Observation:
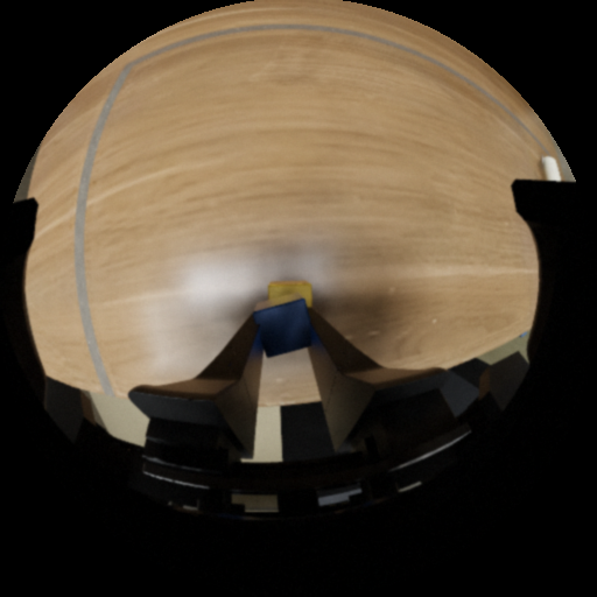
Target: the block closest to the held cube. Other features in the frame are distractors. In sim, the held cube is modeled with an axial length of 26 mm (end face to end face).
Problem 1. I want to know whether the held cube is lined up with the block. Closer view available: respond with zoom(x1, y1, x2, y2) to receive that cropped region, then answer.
zoom(210, 250, 330, 370)
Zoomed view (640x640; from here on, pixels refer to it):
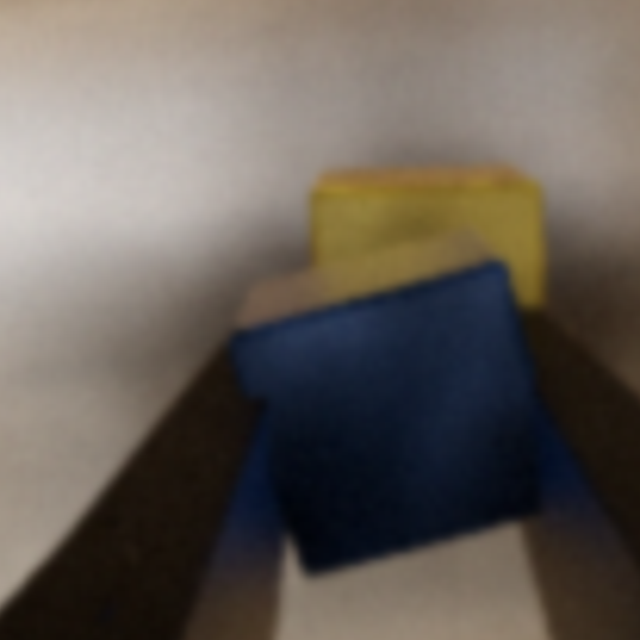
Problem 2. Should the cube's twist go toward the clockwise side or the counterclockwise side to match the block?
clockwise
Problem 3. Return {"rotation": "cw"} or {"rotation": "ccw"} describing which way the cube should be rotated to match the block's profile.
{"rotation": "cw"}
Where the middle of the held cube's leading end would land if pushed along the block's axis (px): (390, 342)
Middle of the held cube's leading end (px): (391, 358)
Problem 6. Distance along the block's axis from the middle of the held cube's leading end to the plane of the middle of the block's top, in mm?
Can't tell exactly when looking along the axis: probably 3 to 17 mm. A side view would settle it.
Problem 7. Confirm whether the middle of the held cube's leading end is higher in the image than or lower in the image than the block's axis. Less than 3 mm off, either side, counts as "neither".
Lower
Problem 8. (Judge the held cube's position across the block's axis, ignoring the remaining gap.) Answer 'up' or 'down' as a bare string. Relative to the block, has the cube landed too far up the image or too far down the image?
down
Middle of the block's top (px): (430, 301)
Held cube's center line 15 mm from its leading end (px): (396, 394)
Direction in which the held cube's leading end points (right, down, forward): [-0.10, -0.15, 0.98]
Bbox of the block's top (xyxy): [307, 180, 548, 418]
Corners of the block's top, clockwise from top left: (307, 189), (545, 180), (548, 407), (319, 418)
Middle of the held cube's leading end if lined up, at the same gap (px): (434, 315)
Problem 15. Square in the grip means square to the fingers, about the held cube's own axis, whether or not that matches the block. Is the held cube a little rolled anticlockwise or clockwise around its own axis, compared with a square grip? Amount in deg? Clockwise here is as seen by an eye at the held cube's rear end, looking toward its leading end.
13° anticlockwise
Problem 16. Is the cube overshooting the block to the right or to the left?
left
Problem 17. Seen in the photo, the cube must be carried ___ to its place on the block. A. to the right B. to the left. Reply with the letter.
A
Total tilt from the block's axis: 1°
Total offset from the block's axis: 7 mm
